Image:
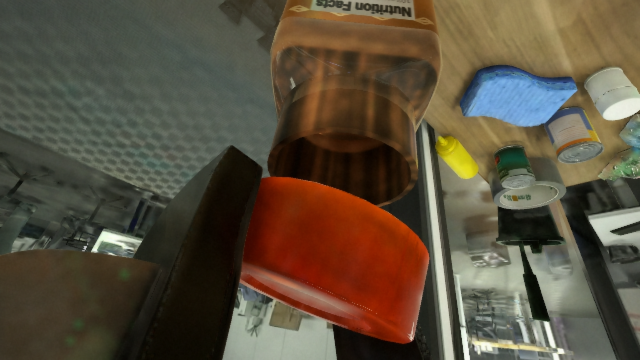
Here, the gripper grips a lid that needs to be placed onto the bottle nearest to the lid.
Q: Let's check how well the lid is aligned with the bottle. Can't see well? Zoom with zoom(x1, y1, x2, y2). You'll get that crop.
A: zoom(170, 30, 500, 360)
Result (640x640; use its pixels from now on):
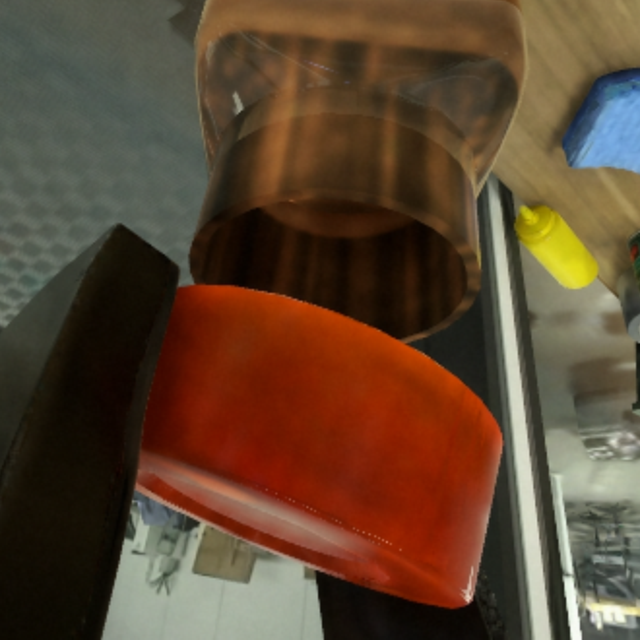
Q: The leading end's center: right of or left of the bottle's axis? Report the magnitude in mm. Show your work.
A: Leading end at (303, 397), bottle at (328, 287)
Gap along the axis ≈ 14.6 mm
Pushed straight on, it lands at (315, 292)
Its miss has a component of 12.7 px left
Scale that way ≈ 7.61 px/mm
Offset = 12.7 / 7.61 = 1.7 mm
Answer: left, 1.7 mm
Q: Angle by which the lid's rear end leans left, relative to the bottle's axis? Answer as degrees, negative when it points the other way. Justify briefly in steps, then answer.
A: Leading end at (303, 397)
10 mm back along its center line: (273, 479)
If it were straight, that would be at (294, 485)
The difference has a component of 21.1 px left
At about 9.17 px/mm, that's 21.1 / 9.17 = 2.3 mm
Its rear end leans asin(2.3 / 10) = 13° that way, so its leading end points right
Answer: +13
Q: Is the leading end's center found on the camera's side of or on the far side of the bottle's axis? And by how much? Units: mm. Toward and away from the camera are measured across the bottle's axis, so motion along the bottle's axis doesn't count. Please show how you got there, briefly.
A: Leading end at (303, 397), bottle at (328, 287)
Gap along the axis ≈ 14.6 mm
Pushed straight on, it lands at (315, 292)
Its miss has a component of 7.3 px away from the camera
Scale that way ≈ 3.94 px/mm
Offset = 7.3 / 3.94 = 1.9 mm
Answer: far side, 1.9 mm
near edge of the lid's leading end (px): (311, 301)
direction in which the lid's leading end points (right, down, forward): [0.34, -0.80, 0.50]
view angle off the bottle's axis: 58 deg
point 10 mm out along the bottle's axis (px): (321, 357)
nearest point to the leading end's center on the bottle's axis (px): (318, 393)
